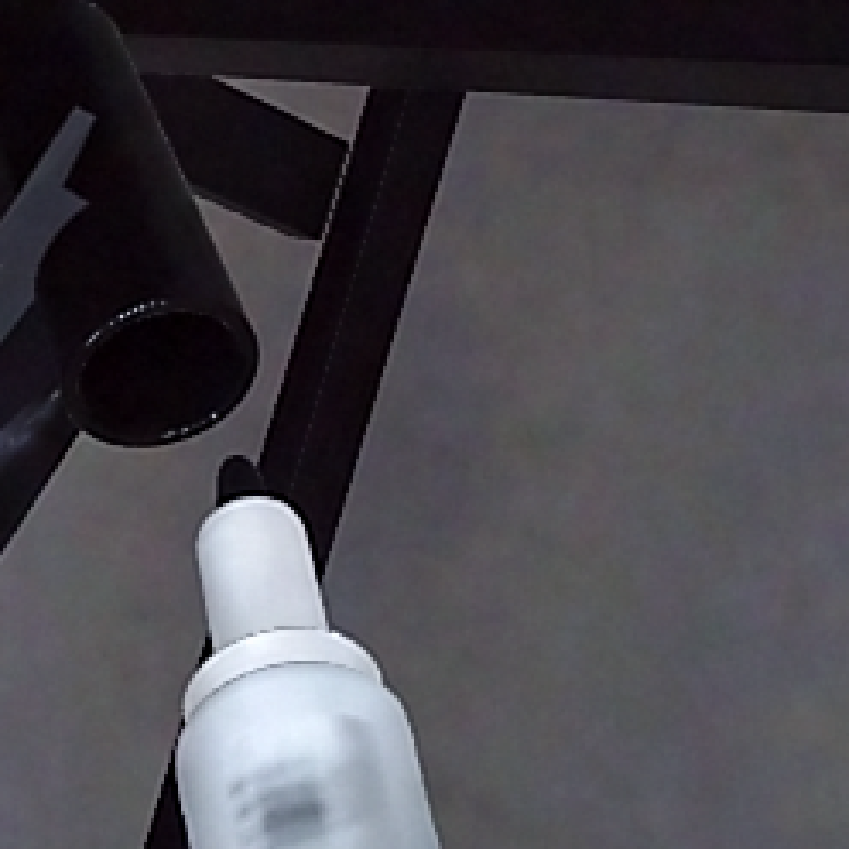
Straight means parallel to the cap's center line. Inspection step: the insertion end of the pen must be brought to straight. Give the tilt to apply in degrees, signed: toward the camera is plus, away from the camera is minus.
6°
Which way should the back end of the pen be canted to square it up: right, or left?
It should be canted right.
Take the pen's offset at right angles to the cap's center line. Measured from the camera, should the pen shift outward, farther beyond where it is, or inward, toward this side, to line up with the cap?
Inward
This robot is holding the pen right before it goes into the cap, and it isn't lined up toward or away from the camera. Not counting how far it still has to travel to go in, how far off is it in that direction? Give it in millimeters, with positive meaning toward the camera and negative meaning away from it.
-2.8 mm
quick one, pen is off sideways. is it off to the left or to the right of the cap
to the right
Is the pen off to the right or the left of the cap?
It's off to the right.
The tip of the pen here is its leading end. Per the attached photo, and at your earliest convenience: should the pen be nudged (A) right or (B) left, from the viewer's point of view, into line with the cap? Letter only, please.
B
